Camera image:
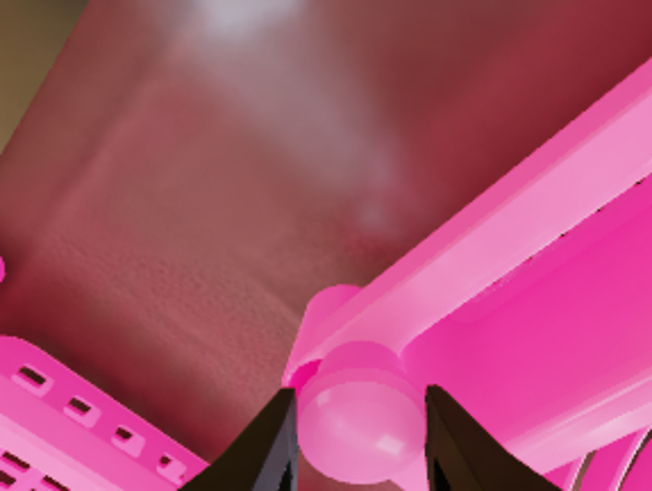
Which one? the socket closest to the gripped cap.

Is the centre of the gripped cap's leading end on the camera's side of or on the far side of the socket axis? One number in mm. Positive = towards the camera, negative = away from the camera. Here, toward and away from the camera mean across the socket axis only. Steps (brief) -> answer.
Leading end at [361, 379], socket at [332, 393]
Gap along the axis ≈ 5.6 mm
Pushed straight in, it lands at [364, 364]
Its miss has a component of 34.8 px towards the camera
Scale that way ≈ 2.84 px/mm
Offset = 34.8 / 2.84 = 12.3 mm
=> 12.3

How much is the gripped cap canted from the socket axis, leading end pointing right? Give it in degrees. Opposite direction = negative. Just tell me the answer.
-5

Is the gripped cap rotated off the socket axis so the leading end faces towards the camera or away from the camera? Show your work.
Leading end at [361, 379]
20 mm back along its center line: [361, 435]
If it were straight, that would be at [350, 444]
The difference has a component of 10.3 px towards the camera
At about 3.21 px/mm, that's 10.3 / 3.21 = 3.2 mm
Its back end leans asin(3.2 / 20) = 9° that way, so its leading end points away from the camera
=> Away
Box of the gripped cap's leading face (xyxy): [316, 340, 406, 416]
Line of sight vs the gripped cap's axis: 35°
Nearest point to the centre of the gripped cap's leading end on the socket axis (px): [329, 408]
